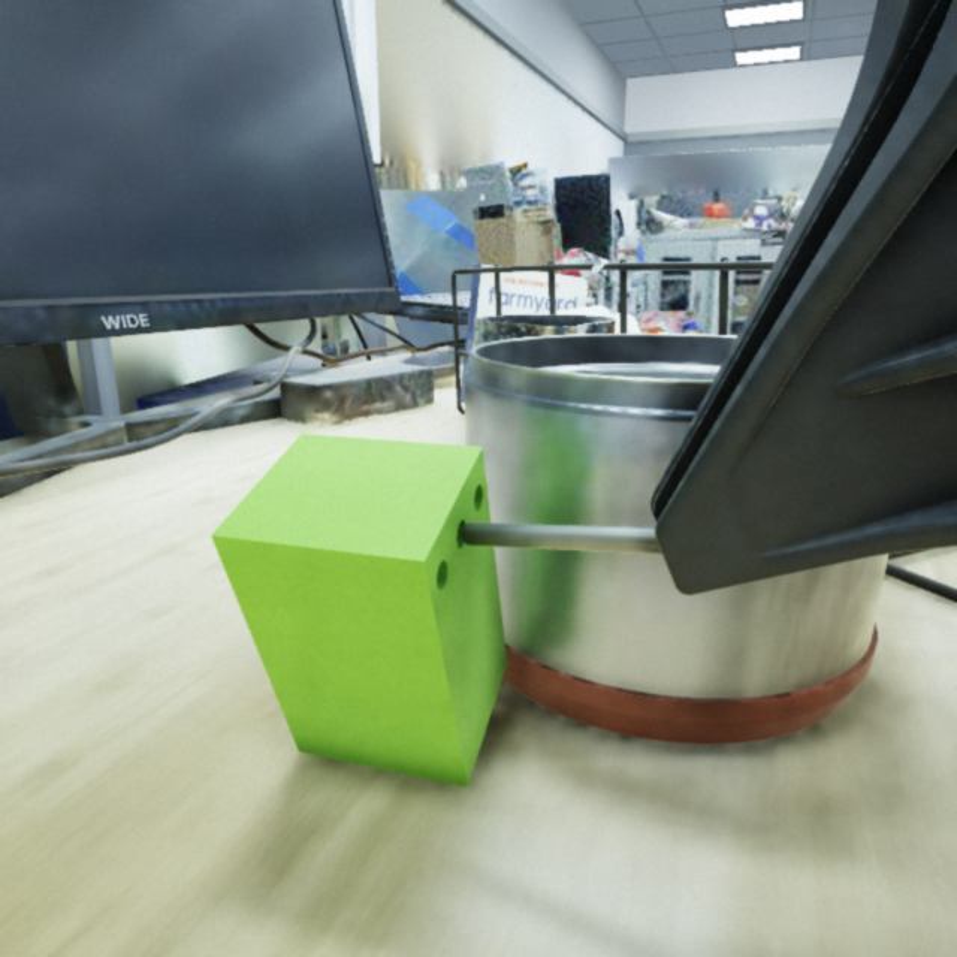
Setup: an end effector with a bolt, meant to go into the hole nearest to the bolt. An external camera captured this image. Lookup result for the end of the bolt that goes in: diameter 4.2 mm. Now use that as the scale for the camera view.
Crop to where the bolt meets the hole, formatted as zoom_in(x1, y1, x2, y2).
zoom_in(430, 430, 620, 620)
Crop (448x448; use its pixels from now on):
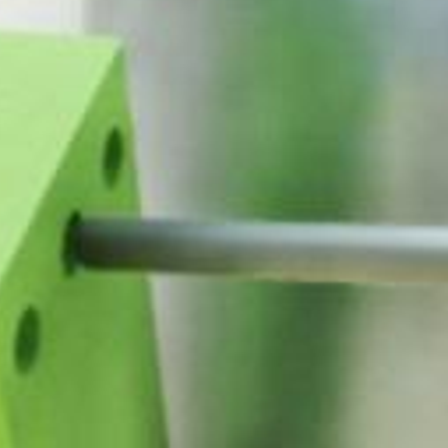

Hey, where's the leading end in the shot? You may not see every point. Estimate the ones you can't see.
(79, 243)

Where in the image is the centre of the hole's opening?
(72, 244)

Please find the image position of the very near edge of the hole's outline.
(62, 243)

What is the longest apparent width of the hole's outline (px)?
70 px

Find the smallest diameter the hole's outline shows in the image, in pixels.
21 px

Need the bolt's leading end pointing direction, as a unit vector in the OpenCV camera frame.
[-0.87, 0.01, 0.49]

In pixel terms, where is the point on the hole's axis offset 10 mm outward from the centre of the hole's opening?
(193, 257)

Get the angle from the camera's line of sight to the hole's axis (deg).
72.5°

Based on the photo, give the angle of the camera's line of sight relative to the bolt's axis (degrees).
59.7°

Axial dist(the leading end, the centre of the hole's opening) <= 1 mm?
yes

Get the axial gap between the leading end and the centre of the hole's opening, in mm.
1 mm

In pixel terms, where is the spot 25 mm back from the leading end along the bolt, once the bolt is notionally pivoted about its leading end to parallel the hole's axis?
(393, 277)

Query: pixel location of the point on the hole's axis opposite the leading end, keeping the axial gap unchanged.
(81, 245)

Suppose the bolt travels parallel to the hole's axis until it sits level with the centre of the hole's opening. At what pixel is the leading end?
(71, 242)

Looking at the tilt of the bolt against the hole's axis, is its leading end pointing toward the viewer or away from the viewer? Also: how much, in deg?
away, 13.1°

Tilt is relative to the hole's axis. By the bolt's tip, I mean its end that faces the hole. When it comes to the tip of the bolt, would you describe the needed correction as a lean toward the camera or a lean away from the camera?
Toward

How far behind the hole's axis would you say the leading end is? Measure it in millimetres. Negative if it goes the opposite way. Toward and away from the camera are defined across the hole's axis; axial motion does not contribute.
0

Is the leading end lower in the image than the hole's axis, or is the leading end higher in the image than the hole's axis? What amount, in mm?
0 mm

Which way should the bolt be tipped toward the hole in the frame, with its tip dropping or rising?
rising
